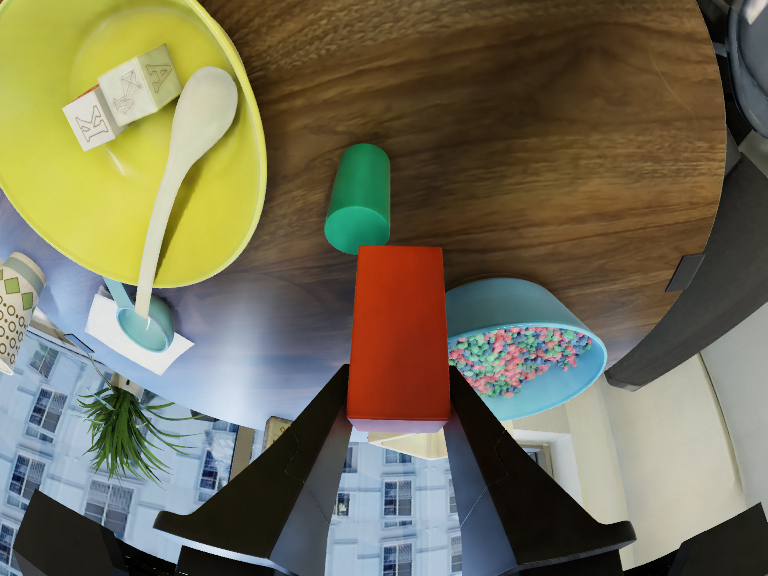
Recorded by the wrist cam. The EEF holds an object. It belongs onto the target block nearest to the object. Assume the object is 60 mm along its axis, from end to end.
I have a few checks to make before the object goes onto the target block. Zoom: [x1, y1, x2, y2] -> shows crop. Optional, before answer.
[280, 150, 620, 490]
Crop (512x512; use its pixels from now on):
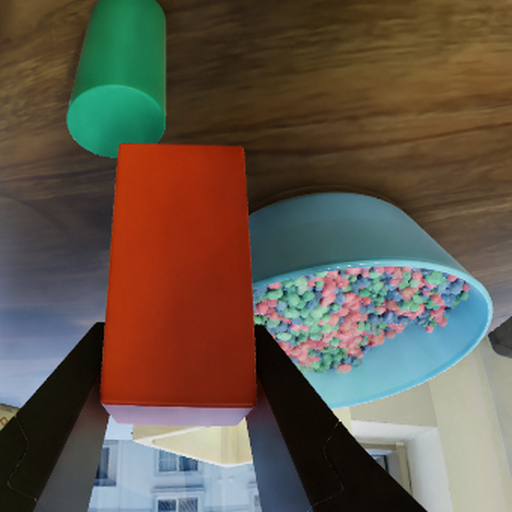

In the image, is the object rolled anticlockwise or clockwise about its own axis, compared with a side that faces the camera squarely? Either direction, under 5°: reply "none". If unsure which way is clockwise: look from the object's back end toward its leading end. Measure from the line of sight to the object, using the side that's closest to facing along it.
none
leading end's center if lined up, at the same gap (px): (108, 181)

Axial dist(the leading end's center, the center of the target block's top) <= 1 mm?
no
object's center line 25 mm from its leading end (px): (179, 268)

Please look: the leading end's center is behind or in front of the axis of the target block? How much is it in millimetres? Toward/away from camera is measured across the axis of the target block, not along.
in front, 4 mm

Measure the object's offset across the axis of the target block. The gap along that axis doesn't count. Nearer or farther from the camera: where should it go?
farther

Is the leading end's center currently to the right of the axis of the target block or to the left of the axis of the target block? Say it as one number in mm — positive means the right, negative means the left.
+18

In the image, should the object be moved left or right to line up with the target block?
Left

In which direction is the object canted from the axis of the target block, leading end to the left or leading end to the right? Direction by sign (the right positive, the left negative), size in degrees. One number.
0

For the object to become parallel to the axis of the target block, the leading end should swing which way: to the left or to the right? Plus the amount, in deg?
0°
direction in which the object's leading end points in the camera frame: [0.03, -0.87, 0.49]
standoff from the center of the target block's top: 22 mm
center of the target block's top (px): (115, 124)
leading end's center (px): (181, 176)

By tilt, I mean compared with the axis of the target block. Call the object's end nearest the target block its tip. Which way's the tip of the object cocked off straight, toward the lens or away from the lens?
Toward

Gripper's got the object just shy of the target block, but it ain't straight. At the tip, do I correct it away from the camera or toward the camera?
Away
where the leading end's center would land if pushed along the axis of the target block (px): (180, 119)
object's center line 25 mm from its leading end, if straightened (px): (181, 258)
